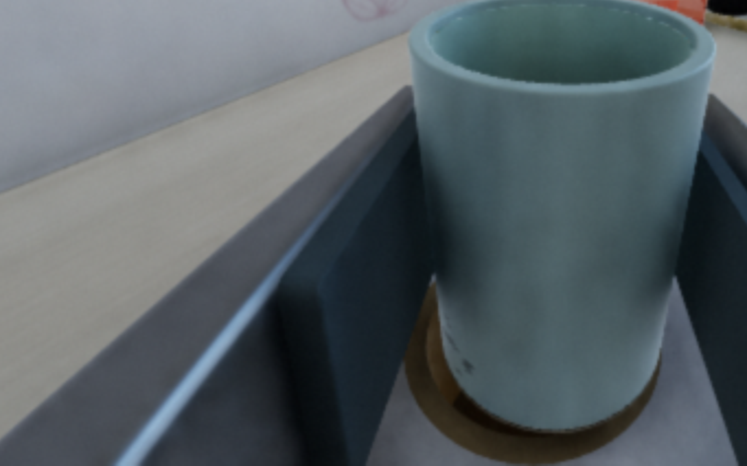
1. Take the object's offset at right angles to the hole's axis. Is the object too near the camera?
Yes
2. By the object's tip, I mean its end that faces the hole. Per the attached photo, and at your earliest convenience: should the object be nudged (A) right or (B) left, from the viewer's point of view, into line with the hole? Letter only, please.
B
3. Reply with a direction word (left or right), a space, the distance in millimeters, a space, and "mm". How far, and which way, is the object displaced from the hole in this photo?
right 2.8 mm
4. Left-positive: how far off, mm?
-2.8 mm
